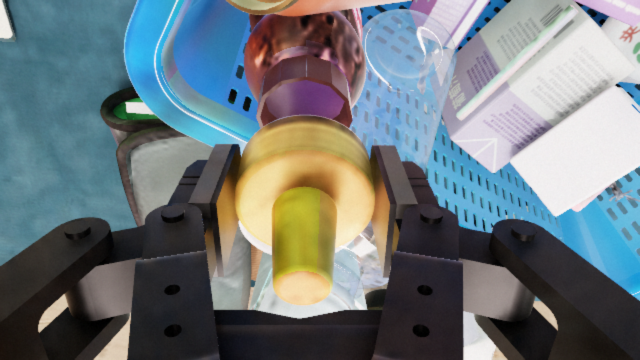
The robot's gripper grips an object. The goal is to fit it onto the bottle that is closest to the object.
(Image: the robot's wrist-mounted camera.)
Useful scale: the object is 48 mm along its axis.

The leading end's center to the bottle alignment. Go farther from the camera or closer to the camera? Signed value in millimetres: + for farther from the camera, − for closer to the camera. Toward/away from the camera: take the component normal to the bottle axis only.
+2

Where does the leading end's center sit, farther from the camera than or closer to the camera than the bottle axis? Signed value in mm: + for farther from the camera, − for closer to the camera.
-2

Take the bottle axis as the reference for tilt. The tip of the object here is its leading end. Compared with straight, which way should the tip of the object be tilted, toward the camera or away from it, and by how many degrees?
Toward the camera, 3°

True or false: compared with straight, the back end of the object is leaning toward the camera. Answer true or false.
true

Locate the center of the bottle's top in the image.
(304, 118)

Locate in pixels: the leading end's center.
(305, 167)

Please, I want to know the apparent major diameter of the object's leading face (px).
128 px

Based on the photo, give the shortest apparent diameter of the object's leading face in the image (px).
100 px

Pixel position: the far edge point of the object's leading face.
(305, 213)

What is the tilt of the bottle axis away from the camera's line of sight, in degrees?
36°

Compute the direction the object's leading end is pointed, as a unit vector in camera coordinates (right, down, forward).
[-0.01, -0.64, 0.77]

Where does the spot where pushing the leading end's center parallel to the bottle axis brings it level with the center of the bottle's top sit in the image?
(306, 113)

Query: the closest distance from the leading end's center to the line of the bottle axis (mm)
3 mm
